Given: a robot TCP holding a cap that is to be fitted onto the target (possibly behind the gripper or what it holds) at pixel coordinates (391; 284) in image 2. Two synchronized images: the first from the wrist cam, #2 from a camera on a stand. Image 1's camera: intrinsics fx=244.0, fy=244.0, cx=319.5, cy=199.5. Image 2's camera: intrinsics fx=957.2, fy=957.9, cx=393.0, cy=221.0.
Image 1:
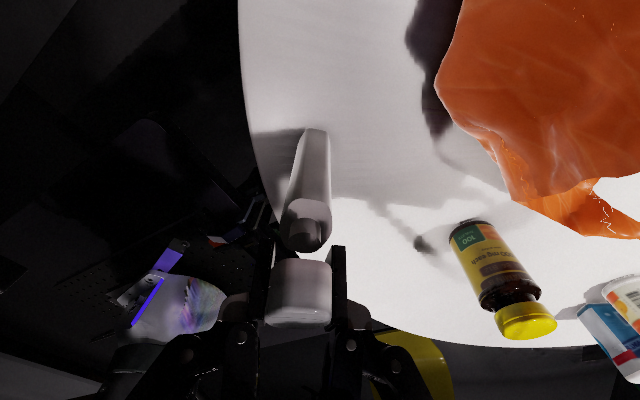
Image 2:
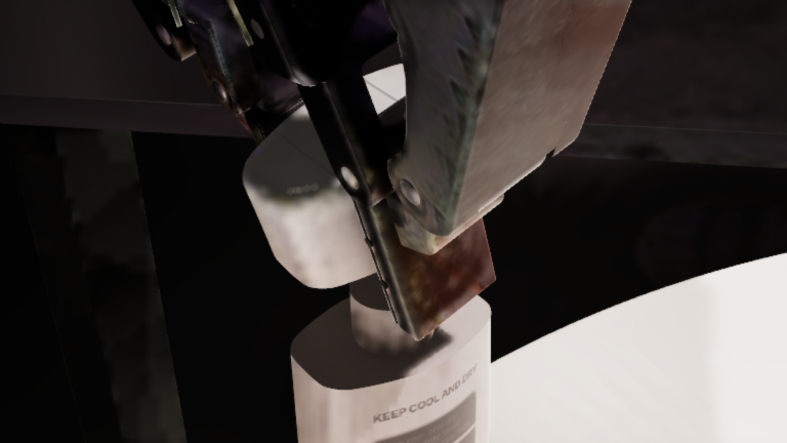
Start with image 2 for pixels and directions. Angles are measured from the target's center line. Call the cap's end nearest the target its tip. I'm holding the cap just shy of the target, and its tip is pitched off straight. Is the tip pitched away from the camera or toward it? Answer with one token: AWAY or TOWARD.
AWAY

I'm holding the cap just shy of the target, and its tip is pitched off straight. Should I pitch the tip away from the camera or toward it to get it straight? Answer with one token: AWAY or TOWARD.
TOWARD

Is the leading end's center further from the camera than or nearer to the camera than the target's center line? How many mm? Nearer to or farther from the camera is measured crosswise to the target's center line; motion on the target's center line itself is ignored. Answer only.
0.8 mm nearer
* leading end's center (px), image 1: [300, 275]
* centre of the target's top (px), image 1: [304, 243]
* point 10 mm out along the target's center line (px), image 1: [303, 258]
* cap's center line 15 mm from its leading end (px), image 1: [298, 307]
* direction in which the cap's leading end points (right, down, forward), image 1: [0.03, -0.81, 0.58]
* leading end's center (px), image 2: [380, 209]
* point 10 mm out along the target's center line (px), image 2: [390, 245]
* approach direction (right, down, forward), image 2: [0.03, 0.85, 0.52]
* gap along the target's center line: 19.0 mm
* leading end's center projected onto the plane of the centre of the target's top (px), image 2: [383, 287]
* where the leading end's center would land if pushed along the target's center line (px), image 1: [303, 245]
